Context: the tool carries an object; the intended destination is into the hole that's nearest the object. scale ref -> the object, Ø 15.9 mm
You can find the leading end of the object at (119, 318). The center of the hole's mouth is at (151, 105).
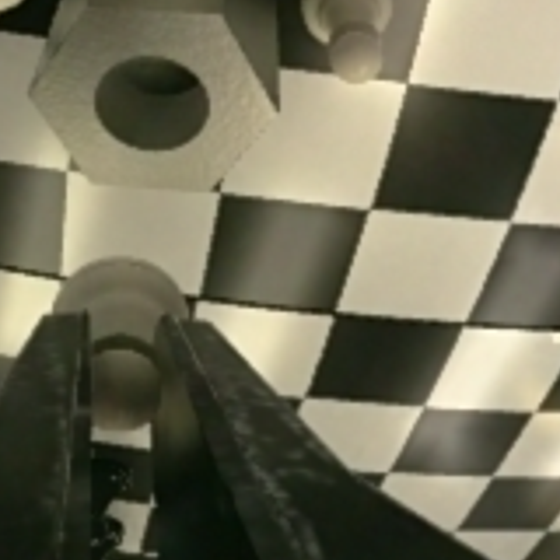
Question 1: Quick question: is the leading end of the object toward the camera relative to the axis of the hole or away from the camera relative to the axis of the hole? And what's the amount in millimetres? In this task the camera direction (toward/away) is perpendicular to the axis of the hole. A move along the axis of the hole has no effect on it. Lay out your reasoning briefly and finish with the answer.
Leading end at (119, 318), hole at (151, 105)
Gap along the axis ≈ 36.6 mm
Pushed straight in, it lands at (152, 132)
Its miss has a component of 26.3 px away from the camera
Scale that way ≈ 5.53 px/mm
Offset = 26.3 / 5.53 = 4.8 mm
Answer: 4.8 mm away
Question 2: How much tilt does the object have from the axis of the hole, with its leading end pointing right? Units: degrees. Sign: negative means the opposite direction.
-4
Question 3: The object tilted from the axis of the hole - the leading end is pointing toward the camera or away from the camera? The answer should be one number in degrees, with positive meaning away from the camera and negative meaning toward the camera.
28
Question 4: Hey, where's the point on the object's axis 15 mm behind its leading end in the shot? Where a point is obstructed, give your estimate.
(119, 370)
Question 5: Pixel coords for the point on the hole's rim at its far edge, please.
(144, 150)
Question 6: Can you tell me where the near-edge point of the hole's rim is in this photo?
(159, 56)
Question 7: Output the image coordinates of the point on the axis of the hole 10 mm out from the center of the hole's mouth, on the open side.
(144, 148)
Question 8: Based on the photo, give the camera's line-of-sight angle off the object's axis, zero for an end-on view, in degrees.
21
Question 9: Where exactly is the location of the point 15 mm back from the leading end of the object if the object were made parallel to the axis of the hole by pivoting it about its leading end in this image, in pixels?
(99, 420)
